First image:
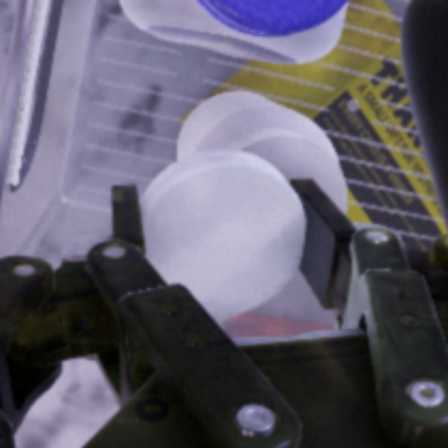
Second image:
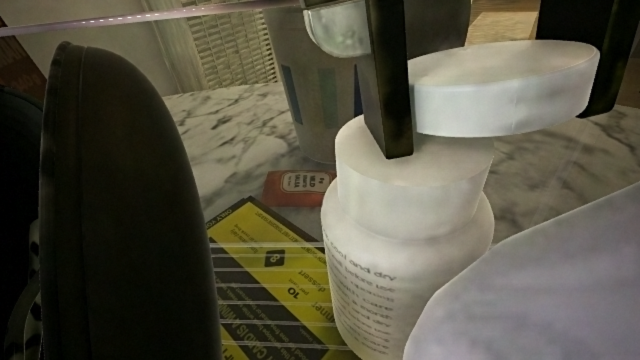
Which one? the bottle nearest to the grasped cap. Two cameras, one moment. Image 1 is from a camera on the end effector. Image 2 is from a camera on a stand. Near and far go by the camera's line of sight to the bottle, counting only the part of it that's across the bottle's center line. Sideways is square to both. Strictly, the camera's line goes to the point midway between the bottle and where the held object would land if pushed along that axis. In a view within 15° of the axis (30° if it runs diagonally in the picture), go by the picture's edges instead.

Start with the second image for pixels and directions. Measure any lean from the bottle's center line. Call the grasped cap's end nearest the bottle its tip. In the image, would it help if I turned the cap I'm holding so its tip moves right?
No
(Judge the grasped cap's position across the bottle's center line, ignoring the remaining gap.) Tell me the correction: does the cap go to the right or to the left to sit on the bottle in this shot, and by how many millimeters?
To the left, 15 millimeters
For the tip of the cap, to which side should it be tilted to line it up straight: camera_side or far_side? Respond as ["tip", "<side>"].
["tip", "far_side"]
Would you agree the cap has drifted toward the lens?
No
